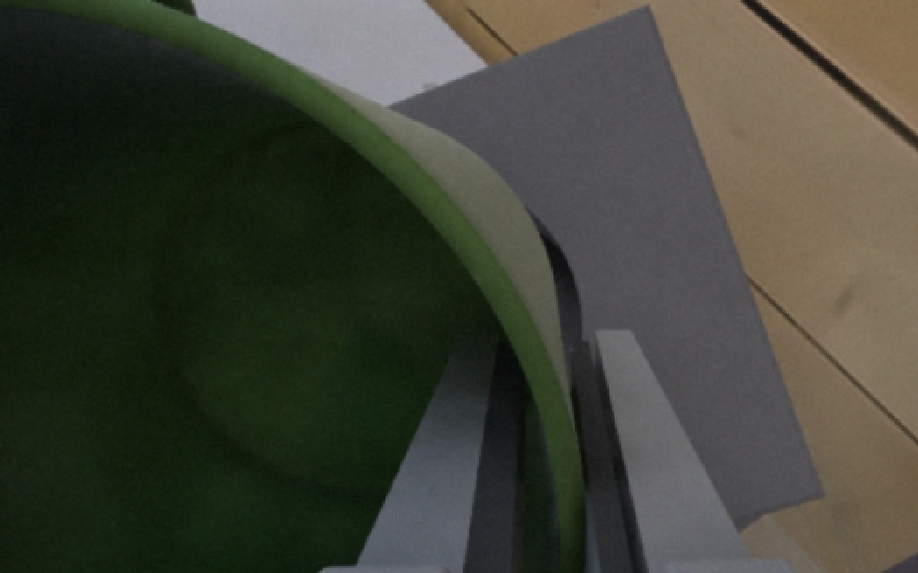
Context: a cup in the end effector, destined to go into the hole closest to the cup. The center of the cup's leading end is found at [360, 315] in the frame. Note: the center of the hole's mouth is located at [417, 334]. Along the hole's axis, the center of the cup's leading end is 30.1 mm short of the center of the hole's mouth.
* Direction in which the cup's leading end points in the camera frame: [-0.02, -0.24, 0.97]
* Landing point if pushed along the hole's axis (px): [418, 337]
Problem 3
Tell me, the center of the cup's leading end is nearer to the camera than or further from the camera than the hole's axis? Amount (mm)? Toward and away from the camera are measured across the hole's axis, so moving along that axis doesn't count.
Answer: 0.5 mm nearer
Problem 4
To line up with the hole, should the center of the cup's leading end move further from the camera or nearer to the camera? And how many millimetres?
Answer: 0.5 mm further
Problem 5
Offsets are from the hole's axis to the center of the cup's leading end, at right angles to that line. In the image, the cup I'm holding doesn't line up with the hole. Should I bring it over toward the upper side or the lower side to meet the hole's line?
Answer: upper
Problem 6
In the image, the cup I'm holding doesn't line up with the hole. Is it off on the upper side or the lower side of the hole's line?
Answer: lower
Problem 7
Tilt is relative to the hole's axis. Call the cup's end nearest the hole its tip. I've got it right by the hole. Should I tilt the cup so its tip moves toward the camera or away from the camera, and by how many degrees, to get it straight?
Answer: Tip toward the camera, 18°
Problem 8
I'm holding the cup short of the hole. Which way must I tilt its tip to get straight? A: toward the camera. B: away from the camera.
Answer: A
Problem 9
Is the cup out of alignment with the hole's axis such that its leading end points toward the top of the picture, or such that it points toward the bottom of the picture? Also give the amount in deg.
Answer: 15 degrees up
